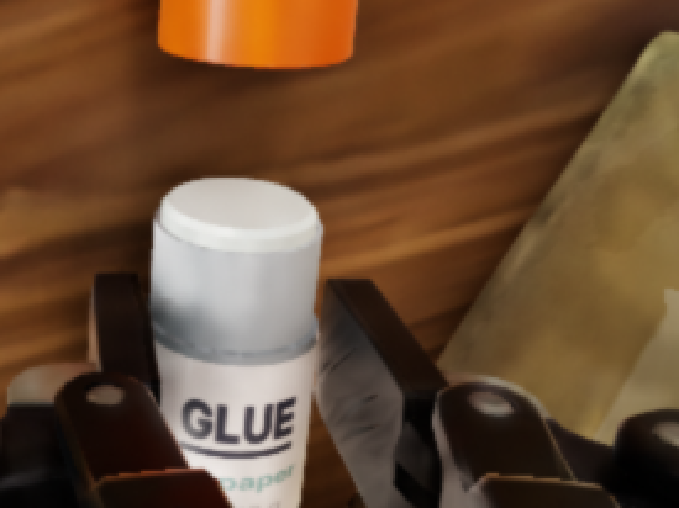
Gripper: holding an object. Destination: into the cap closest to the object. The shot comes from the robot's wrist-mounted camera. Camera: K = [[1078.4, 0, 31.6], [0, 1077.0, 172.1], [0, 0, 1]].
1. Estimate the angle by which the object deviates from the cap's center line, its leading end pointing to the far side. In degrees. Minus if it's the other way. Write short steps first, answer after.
Leading end at [239, 200]
30 mm back along its center line: [225, 379]
If it were straight, that would be at [223, 385]
The difference has a component of 5.1 px to the far side
At about 2.97 px/mm, that's 5.1 / 2.97 = 1.7 mm
Its back end leans asin(1.7 / 30) = 3° that way, so its leading end points to the near side
So: -3
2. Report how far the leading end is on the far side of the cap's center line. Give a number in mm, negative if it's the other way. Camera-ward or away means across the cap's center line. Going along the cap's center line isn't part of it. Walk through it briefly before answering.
Leading end at [239, 200], cap at [253, 49]
Gap along the axis ≈ 21.8 mm
Pushed straight in, it lands at [251, 53]
Its miss has a component of 4.1 px to the near side
Scale that way ≈ 1.21 px/mm
Offset = 4.1 / 1.21 = 3.4 mm
So: -3.4
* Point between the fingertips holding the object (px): [222, 330]
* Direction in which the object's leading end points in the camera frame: [0.01, -0.94, -0.34]
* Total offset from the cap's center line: 3.4 mm
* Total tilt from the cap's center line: 3 degrees
